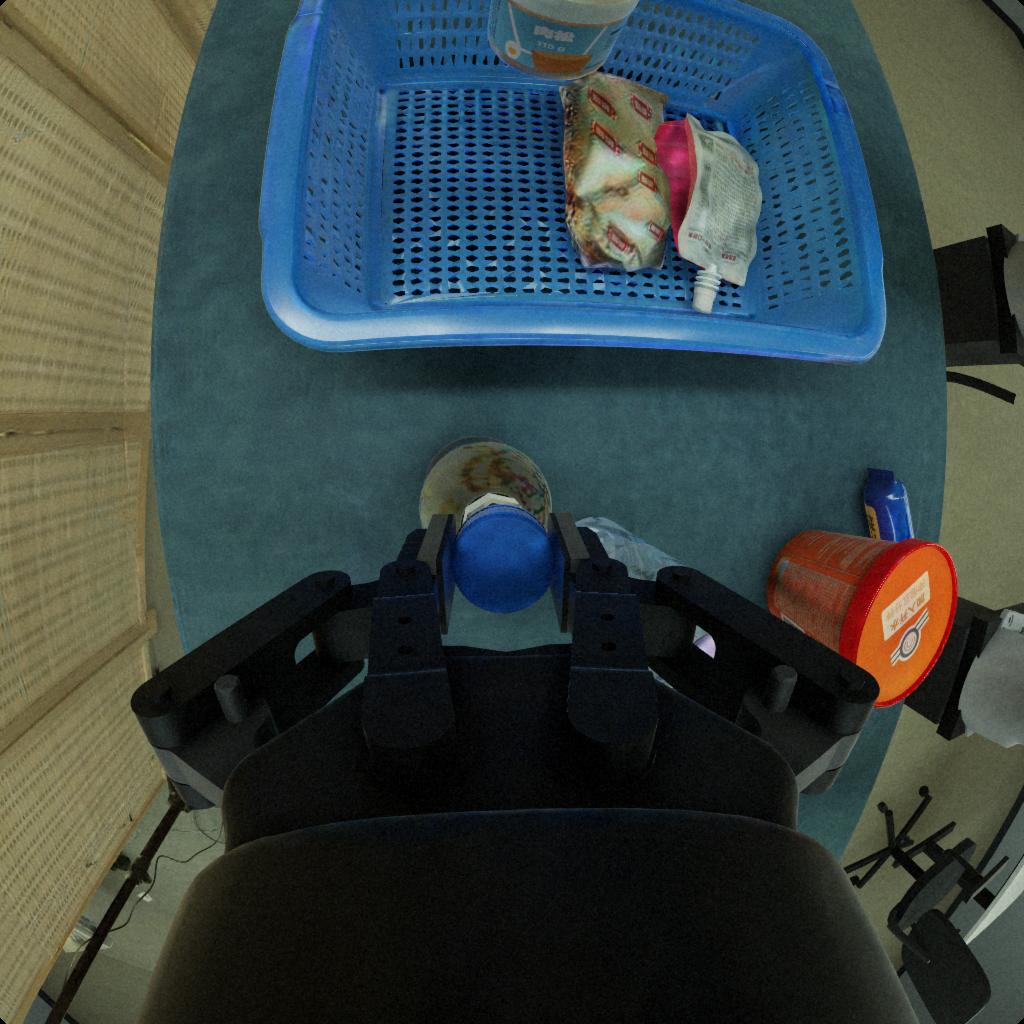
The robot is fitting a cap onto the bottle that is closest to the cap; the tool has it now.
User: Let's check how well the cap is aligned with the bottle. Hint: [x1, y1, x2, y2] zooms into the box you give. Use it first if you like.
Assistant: [420, 440, 580, 600]
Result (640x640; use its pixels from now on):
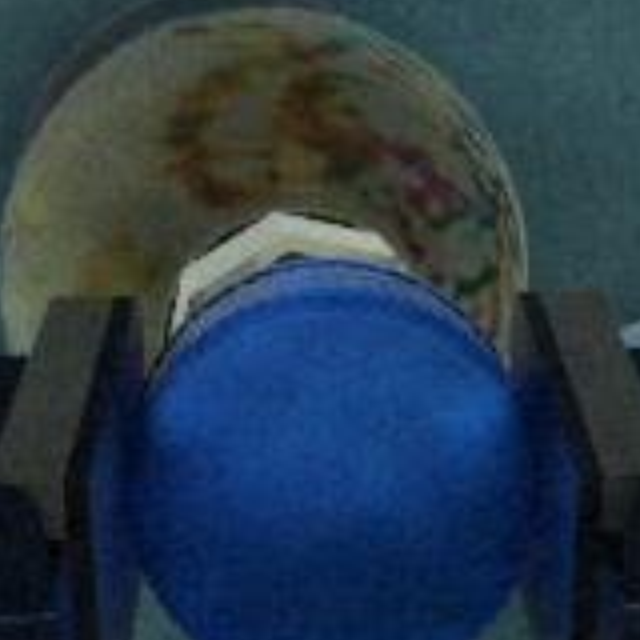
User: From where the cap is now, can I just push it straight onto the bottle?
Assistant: No. Swing the cap's back end 5 degrees right and 3 degrees down in the image, pivoting on its leading end. Move the cap 2.9 mm up in the image. Then push it straight on.
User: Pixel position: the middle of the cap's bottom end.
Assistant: [328, 449]
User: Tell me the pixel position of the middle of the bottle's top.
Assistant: [311, 379]
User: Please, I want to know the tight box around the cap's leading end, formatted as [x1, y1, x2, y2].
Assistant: [134, 257, 520, 635]
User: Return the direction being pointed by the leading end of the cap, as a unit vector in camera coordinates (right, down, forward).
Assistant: [-0.04, -0.12, 0.99]
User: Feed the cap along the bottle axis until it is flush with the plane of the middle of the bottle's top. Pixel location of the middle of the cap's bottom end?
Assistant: [311, 412]
